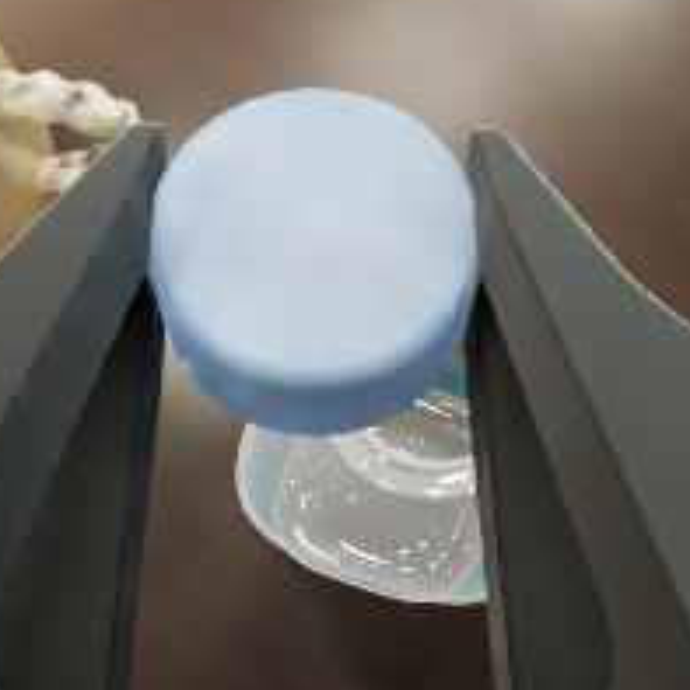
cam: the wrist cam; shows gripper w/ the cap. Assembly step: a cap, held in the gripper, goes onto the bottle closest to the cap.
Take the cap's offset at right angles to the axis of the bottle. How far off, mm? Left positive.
15.7 mm

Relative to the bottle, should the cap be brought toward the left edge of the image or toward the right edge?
It should be brought toward the right edge.

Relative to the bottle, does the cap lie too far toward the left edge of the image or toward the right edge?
It lies too far toward the left edge.

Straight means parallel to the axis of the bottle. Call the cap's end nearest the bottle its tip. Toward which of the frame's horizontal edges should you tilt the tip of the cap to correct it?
Toward the top edge

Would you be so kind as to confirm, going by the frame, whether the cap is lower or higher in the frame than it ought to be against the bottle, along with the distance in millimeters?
Lower, 0.8 mm
